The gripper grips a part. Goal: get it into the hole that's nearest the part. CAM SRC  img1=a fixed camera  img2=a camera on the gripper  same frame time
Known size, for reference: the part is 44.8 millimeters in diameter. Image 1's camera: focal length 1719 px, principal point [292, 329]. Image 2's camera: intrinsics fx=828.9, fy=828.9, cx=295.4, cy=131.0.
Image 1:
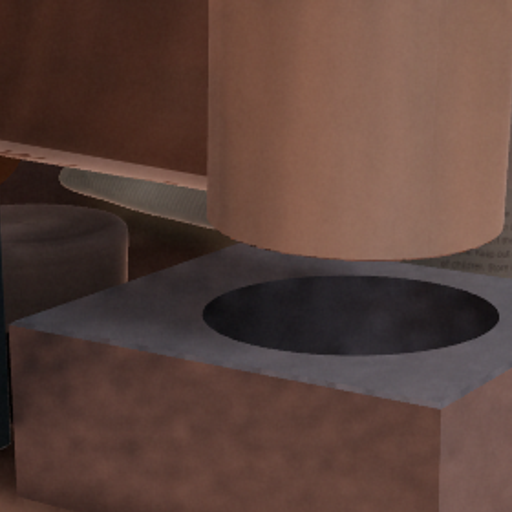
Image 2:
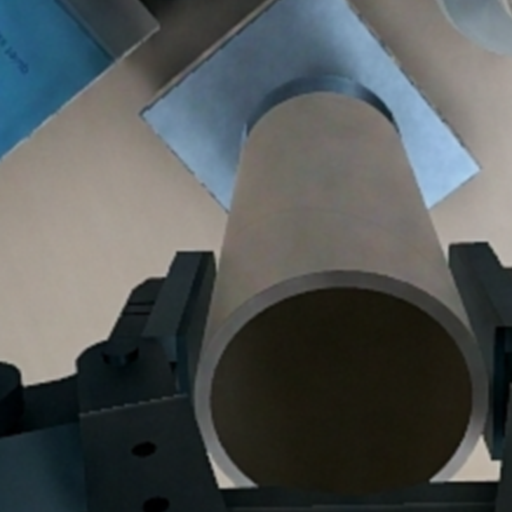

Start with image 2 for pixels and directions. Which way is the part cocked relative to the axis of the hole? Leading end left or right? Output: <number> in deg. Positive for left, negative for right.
0
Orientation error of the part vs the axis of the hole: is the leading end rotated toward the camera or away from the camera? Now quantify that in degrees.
toward, 3°
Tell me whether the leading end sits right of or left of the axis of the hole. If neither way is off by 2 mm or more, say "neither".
neither
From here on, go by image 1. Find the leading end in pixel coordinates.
[354, 219]
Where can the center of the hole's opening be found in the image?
[350, 312]
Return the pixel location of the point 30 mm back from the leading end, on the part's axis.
[362, 20]
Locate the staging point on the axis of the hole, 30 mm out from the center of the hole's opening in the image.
[351, 119]
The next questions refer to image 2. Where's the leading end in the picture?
[323, 173]
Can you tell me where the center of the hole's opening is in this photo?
[321, 154]
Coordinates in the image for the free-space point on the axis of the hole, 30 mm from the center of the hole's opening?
[322, 189]
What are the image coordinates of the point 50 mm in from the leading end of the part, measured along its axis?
[329, 259]
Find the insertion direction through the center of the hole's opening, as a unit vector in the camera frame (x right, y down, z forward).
[0.01, -0.26, 0.97]
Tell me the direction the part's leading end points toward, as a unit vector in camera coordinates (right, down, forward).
[0.00, -0.31, 0.95]
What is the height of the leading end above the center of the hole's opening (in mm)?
15 mm
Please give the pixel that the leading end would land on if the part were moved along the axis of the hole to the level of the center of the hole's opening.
[322, 157]
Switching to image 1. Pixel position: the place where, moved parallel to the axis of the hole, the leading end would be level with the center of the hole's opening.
[354, 313]
